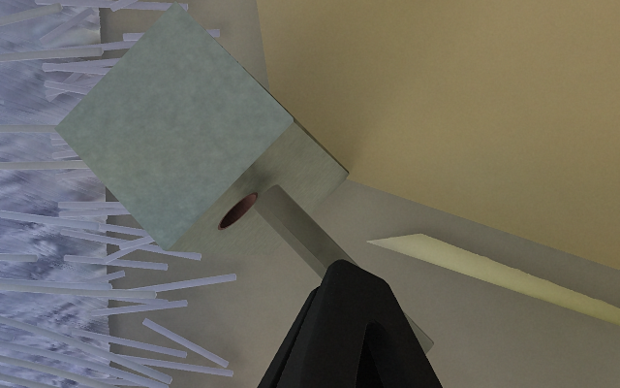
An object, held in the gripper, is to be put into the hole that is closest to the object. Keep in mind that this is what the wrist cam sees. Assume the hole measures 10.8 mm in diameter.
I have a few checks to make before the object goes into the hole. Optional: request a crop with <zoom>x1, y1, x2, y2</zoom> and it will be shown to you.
<zoom>180, 130, 330, 280</zoom>
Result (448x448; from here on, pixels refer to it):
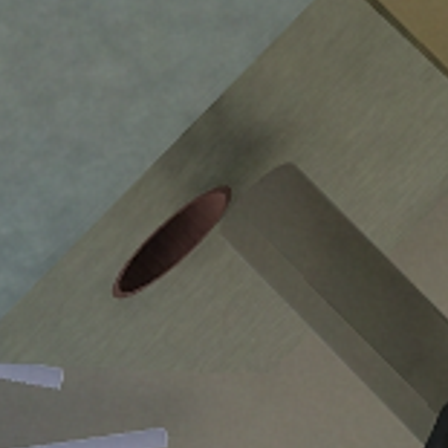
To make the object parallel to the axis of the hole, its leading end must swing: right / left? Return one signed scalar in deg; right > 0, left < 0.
1
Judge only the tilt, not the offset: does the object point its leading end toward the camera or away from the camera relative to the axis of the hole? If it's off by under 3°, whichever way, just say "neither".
neither
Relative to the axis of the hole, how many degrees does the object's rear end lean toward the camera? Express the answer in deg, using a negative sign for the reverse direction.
-2
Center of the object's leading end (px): [254, 197]
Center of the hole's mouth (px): [172, 242]
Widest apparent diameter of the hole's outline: 141 px
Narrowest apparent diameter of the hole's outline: 36 px
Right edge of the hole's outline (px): [224, 194]
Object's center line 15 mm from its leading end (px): [390, 335]
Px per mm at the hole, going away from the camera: 3.3
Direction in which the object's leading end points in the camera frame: [-0.70, -0.70, 0.18]
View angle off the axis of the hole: 75°
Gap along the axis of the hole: 2.0 mm
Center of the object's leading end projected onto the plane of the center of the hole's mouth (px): [237, 179]
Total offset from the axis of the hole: 7.0 mm
